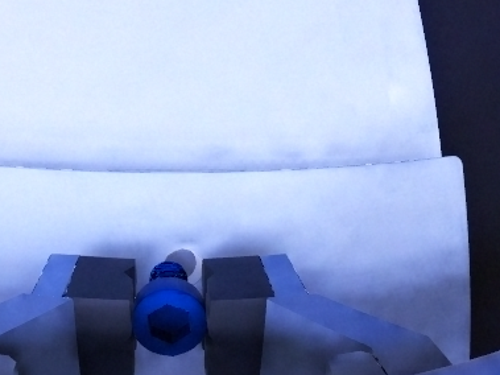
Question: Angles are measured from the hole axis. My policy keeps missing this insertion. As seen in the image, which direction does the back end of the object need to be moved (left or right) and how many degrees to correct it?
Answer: Right, 3.0 degrees
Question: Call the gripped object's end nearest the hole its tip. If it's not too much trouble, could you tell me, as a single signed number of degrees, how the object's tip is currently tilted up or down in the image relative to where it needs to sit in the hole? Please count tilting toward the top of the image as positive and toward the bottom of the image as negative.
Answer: +9.4°
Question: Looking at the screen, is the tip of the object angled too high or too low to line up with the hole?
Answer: Too high
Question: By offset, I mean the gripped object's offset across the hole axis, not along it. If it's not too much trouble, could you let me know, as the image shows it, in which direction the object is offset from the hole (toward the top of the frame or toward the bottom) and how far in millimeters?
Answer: Toward the bottom of the frame, 1.7 mm
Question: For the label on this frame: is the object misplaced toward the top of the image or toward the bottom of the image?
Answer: Bottom
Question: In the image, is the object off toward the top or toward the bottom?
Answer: Bottom
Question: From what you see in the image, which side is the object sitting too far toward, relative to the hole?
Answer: The left
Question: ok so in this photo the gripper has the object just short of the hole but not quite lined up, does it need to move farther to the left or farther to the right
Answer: farther to the right
